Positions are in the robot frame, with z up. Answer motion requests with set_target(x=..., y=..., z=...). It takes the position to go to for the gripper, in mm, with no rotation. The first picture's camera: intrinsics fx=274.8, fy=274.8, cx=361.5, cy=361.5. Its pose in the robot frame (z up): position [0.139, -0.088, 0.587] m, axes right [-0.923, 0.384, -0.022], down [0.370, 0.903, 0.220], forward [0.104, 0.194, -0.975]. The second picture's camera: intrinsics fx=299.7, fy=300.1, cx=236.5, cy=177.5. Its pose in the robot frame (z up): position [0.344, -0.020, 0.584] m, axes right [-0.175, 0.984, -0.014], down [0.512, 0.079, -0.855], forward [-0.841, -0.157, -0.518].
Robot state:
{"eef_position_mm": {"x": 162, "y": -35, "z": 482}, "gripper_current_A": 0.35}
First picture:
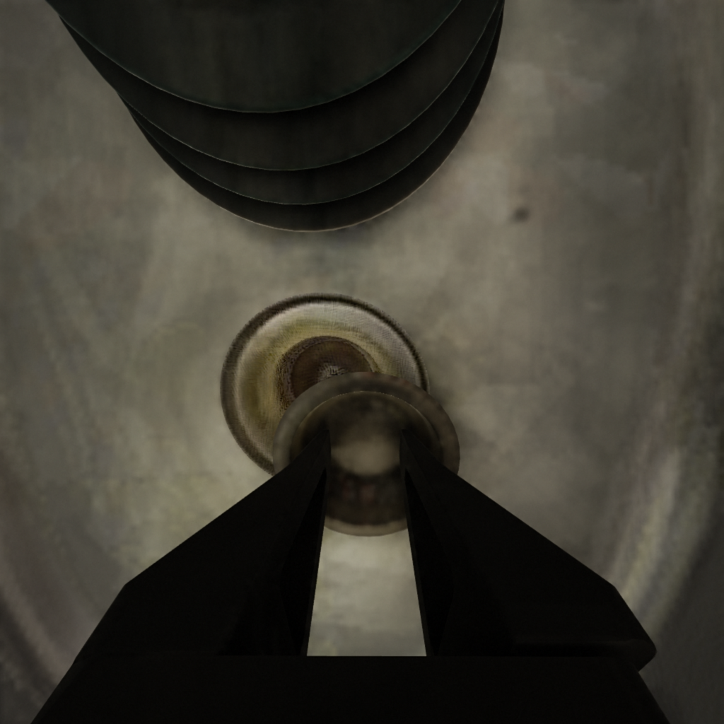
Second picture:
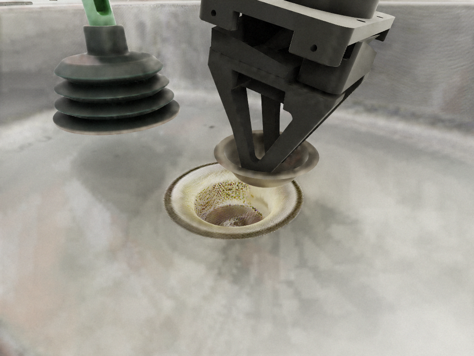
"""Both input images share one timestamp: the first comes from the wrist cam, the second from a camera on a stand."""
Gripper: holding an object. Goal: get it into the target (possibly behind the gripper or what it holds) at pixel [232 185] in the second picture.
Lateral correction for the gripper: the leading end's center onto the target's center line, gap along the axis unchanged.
set_target(x=176, y=-55, z=482)
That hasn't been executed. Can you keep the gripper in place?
set_target(x=162, y=-35, z=482)
